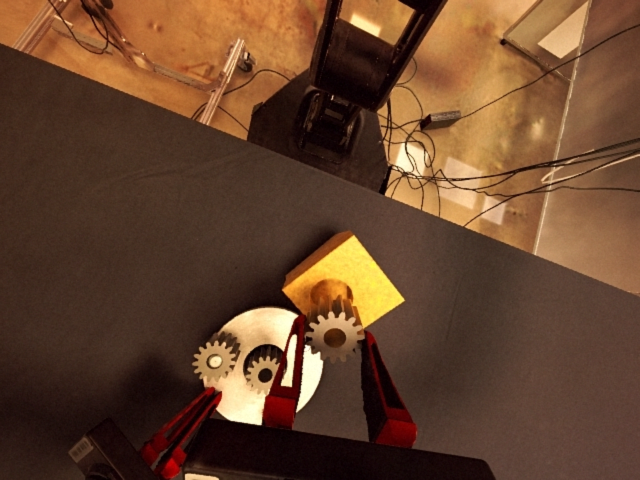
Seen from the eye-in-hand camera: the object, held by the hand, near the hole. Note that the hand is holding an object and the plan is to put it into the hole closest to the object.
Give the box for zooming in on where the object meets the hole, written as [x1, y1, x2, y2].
[300, 250, 400, 350]
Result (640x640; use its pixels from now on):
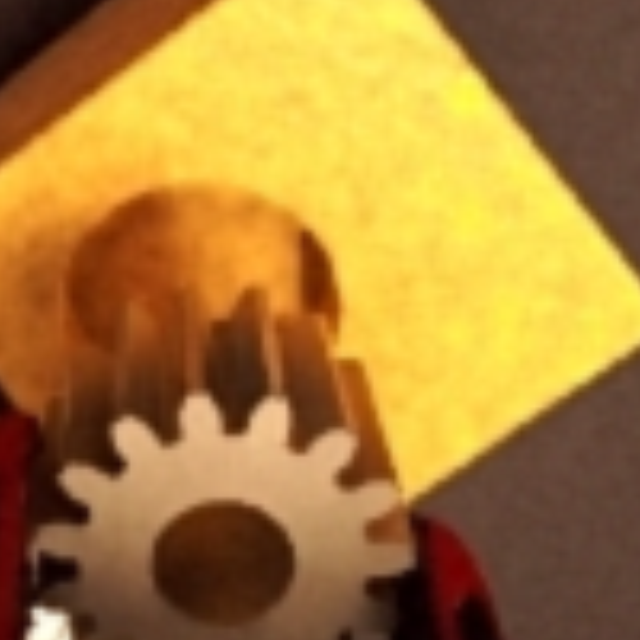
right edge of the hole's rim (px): [342, 303]
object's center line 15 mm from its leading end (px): [217, 504]

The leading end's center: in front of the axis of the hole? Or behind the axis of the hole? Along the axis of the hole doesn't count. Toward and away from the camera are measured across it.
in front
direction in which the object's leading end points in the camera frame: [0.01, -0.22, 0.98]

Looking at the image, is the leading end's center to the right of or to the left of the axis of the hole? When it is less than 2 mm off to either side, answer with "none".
none
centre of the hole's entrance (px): [199, 313]
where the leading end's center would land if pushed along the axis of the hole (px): [200, 298]
